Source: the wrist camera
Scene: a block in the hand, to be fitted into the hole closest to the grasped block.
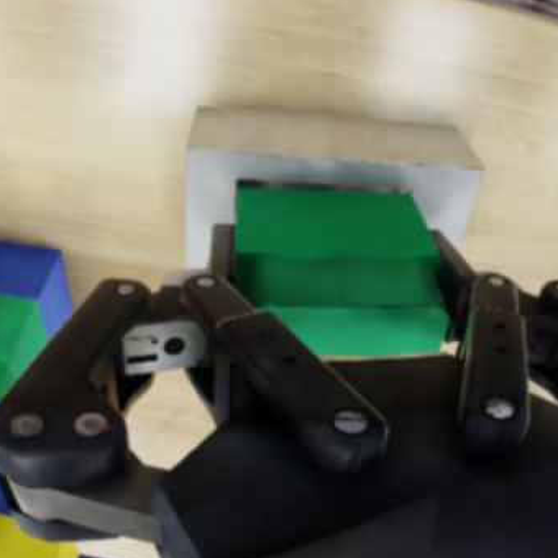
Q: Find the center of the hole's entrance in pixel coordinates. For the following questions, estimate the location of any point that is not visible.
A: (321, 222)
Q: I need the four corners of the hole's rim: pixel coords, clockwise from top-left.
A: (236, 178), (414, 188), (394, 259), (232, 251)
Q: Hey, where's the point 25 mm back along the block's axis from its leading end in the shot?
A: (330, 269)
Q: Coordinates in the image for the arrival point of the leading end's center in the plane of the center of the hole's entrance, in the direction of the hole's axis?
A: (321, 218)
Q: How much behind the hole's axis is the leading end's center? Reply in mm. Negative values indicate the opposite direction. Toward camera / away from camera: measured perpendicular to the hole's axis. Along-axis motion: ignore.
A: -1.8
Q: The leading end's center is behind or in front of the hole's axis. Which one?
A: in front
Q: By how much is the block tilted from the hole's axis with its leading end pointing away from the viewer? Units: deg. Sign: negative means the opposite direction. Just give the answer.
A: 3
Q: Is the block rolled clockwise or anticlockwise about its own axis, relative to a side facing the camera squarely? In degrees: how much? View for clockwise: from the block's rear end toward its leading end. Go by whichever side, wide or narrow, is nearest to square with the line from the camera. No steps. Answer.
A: clockwise, 15°
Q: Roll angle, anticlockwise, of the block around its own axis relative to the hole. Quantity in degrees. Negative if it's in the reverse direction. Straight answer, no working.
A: 1
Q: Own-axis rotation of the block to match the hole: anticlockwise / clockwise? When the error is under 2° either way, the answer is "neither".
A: neither
